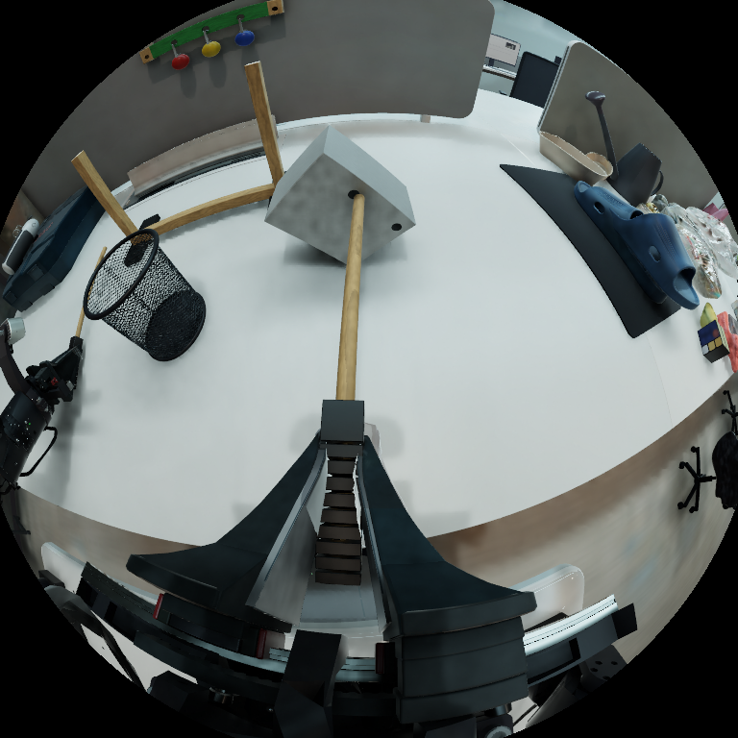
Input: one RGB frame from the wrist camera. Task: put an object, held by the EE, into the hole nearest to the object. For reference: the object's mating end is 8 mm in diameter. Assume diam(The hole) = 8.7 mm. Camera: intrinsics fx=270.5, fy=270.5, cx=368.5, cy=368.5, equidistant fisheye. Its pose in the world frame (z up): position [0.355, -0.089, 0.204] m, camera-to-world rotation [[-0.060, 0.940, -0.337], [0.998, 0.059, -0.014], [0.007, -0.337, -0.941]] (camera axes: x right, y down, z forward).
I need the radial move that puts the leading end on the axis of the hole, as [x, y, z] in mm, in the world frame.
[0.4, -4.0, 2.6]
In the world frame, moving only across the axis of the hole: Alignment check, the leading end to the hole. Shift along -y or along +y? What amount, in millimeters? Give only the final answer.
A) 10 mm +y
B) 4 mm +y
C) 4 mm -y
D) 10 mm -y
C
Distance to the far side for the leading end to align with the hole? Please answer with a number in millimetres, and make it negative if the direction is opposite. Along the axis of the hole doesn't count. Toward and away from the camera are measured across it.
-3
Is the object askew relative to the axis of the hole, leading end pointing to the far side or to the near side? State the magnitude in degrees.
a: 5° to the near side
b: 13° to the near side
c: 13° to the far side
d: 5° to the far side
d
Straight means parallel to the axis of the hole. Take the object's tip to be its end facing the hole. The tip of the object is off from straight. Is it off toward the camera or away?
away
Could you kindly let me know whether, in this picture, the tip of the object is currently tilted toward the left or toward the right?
The tip is tilted toward the right.
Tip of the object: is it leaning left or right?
Right.
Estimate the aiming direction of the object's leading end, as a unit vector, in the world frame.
[-1.00, -0.04, -0.08]
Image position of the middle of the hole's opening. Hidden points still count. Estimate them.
[353, 194]
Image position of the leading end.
[359, 197]
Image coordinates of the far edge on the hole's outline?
[354, 199]
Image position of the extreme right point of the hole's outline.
[359, 194]
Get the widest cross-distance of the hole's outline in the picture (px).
12 px
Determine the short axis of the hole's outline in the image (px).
9 px
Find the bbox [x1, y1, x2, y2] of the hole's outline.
[347, 190, 359, 199]
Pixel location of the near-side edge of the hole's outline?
[353, 190]
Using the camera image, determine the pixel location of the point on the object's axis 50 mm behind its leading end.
[356, 236]
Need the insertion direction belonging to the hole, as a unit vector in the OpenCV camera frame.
[-0.05, -0.94, 0.34]
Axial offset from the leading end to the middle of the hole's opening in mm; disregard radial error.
1 mm
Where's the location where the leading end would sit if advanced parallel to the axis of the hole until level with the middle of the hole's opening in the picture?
[359, 197]
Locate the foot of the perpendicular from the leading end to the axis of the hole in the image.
[353, 195]
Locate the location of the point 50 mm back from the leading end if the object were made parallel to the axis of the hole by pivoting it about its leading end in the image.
[361, 240]
